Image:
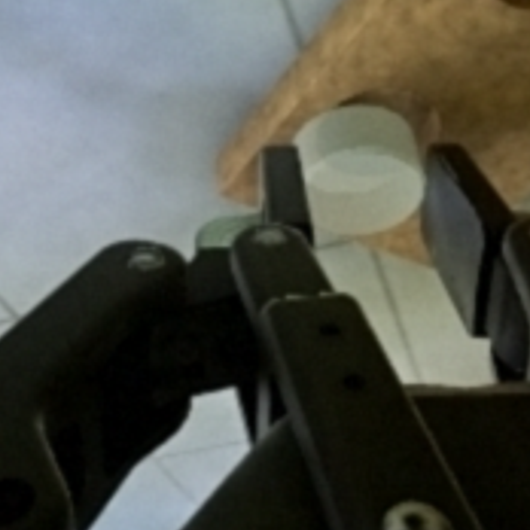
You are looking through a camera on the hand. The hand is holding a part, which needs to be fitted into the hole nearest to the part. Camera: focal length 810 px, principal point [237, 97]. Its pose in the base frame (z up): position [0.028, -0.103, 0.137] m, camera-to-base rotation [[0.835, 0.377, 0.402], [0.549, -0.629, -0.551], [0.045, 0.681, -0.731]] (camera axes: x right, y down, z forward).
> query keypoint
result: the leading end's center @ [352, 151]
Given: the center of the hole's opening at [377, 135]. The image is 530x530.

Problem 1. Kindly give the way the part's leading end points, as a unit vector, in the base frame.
[0.02, -0.01, -1.00]
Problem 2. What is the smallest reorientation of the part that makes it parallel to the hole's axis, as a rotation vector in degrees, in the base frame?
[1, 1, 0]
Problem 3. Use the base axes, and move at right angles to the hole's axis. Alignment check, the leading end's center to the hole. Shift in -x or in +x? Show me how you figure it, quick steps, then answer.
Move right ≈ 6.1 mm, along [0.67, 0.74, 0.00]
Move away from the camera ≈ 3.0 mm, along [0.74, -0.67, 0.00]
x: 6.1 × 0.67 + 3.0 × 0.74 = 6.3 mm
=> +x
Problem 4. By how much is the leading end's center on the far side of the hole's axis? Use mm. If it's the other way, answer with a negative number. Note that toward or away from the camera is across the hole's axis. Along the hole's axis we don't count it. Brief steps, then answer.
Leading end at [352, 151], hole at [377, 135]
Gap along the axis ≈ 5.9 mm
Pushed straight in, it lands at [348, 131]
Its miss has a component of 9.4 px toward the camera
Scale that way ≈ 3.1 px/mm
Offset = 9.4 / 3.1 = 3.0 mm
=> -3.0
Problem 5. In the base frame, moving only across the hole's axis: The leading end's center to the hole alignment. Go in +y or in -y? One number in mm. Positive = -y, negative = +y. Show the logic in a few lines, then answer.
Move right ≈ 6.1 mm, along [0.67, 0.74, 0.00]
Move away from the camera ≈ 3.0 mm, along [0.74, -0.67, 0.00]
y: 6.1 × 0.74 + 3.0 × -0.67 = 2.5 mm
=> -2.5
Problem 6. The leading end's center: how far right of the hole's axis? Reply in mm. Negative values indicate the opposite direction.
-6.1
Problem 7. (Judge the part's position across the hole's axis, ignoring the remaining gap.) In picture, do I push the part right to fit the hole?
Yes
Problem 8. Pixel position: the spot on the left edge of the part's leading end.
[291, 163]
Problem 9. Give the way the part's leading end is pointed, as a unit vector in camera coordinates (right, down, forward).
[-0.03, -0.66, 0.75]
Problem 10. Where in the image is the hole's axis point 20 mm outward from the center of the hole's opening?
[394, 205]
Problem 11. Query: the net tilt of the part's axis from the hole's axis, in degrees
1°
